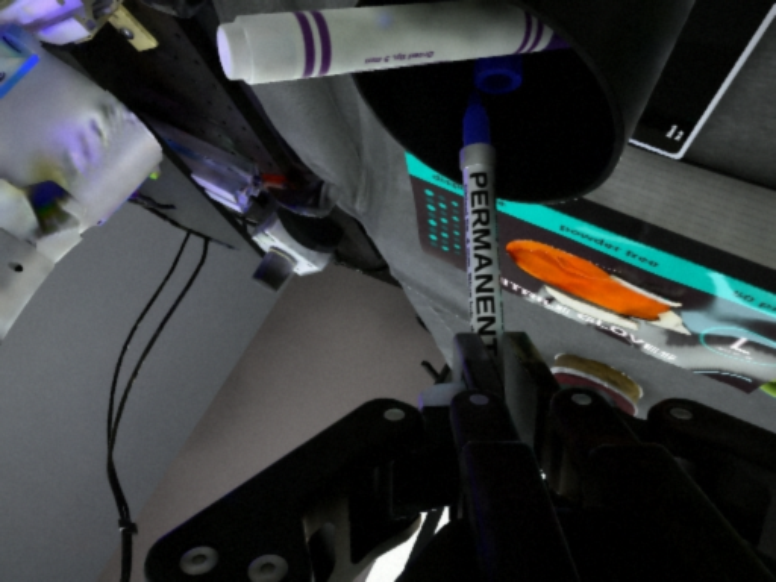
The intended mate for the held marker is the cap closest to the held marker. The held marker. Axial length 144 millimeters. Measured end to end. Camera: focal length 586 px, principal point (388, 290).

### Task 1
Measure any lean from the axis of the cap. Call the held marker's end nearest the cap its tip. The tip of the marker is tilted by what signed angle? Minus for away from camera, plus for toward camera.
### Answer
-6°
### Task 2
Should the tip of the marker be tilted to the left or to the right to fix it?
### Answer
The tip should be tilted to the right.
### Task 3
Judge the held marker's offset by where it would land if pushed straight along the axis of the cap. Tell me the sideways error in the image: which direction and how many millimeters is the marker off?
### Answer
Left, 7 mm
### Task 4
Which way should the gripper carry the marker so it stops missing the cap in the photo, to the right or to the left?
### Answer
It should carry it to the right.
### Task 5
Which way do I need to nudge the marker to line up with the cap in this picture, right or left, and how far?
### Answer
Right, 7 mm
